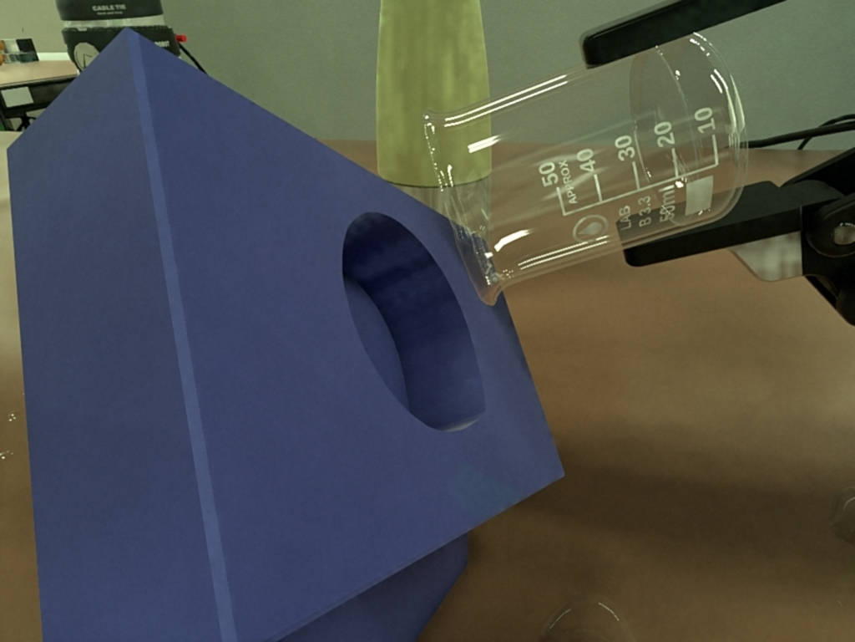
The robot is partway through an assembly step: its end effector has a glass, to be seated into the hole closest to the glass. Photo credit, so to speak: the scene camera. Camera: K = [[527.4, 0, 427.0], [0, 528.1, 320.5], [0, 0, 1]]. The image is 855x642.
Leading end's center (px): (457, 217)
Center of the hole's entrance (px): (424, 326)
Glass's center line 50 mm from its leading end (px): (662, 148)
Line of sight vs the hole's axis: 64°
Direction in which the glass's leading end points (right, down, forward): [-0.94, 0.28, 0.19]
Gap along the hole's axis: 8.6 mm
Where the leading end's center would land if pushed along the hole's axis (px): (428, 232)

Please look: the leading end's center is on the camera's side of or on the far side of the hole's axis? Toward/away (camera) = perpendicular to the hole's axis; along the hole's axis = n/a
Far side

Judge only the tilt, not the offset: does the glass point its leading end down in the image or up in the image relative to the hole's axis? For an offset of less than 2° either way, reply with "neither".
Up

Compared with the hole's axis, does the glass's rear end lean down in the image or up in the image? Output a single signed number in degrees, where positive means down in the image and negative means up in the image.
8

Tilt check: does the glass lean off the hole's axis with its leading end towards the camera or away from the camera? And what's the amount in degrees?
Towards, 13°

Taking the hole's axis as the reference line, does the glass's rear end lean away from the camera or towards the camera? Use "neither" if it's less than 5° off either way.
Away
